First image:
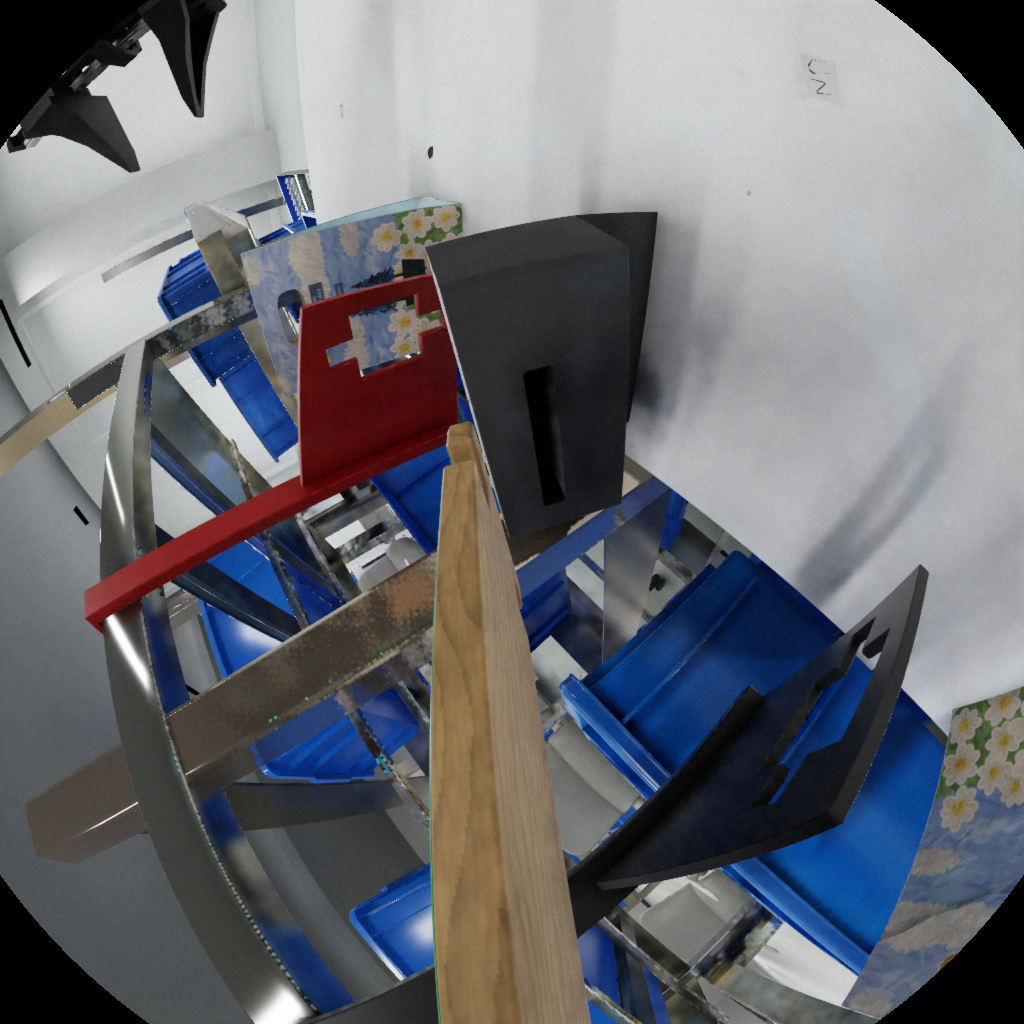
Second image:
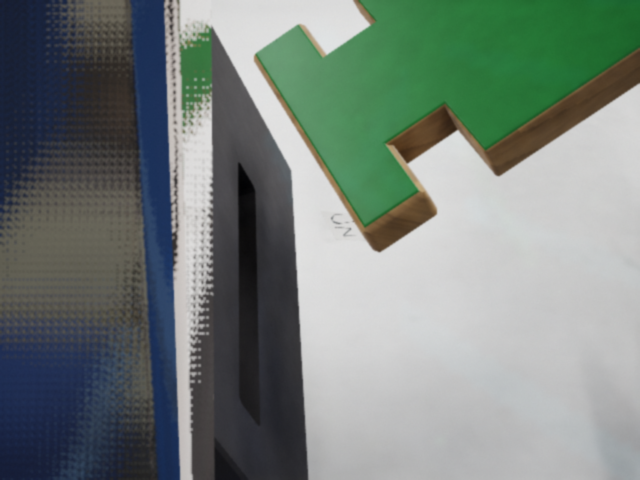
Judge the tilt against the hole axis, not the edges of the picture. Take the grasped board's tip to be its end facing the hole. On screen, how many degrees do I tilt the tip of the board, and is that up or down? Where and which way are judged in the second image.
16°, up
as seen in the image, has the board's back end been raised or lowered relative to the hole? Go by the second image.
it's been raised.
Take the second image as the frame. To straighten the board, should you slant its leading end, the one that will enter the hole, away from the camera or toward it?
away
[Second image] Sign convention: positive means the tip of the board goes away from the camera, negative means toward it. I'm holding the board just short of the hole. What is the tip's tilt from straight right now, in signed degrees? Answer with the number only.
-9
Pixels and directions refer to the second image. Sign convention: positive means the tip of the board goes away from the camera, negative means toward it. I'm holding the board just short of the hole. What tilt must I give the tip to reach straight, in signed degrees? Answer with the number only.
9
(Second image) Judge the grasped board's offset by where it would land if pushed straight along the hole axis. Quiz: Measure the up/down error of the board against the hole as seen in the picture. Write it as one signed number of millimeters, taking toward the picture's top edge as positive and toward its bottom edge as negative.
+24.0 mm
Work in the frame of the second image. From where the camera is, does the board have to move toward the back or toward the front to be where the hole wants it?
back
